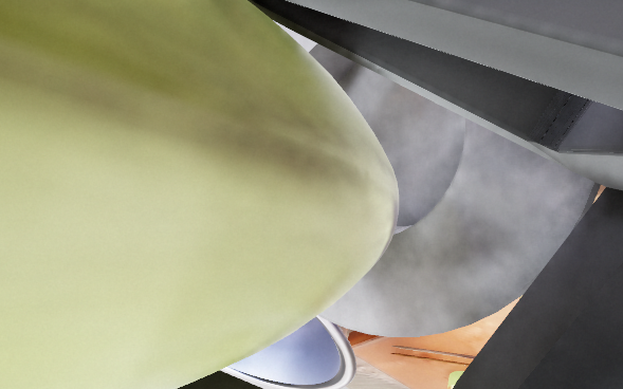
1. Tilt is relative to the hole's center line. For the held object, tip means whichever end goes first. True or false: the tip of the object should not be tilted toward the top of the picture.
False

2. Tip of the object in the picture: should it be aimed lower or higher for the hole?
higher

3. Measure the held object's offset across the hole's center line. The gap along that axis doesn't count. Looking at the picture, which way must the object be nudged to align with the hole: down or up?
Up

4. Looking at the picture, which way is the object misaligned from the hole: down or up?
Down

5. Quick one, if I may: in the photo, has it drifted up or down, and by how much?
Down, 19 mm

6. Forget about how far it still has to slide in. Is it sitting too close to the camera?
No

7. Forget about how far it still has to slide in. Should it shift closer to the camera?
Yes
